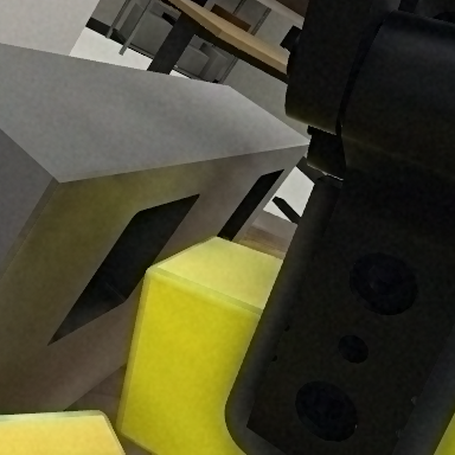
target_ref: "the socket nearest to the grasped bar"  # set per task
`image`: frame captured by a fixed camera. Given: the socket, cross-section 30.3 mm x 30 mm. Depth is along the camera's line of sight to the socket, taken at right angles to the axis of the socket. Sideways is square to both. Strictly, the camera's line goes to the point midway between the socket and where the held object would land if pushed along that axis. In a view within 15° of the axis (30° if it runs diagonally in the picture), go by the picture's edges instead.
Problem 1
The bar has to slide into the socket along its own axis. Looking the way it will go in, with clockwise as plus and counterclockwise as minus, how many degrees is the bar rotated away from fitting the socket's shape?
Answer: -2°
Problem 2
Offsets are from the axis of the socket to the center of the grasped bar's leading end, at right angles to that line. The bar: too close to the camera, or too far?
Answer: Too far
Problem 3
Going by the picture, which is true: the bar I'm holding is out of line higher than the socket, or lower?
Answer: lower
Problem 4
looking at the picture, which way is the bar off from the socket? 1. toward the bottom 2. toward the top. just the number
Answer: 1
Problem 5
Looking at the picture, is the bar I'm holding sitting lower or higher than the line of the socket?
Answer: lower
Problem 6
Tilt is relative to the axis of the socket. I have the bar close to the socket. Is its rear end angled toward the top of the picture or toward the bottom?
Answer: Top
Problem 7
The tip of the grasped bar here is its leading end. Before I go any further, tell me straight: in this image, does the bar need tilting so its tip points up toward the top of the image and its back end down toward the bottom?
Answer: Yes
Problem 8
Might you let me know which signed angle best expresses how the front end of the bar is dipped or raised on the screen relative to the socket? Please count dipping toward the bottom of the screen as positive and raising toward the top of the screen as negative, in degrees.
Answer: +19°
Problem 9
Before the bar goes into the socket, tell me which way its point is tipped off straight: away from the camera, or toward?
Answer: Away
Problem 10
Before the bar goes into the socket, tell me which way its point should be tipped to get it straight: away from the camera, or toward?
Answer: Toward
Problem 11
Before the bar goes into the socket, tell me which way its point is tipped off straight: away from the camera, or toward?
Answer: Away
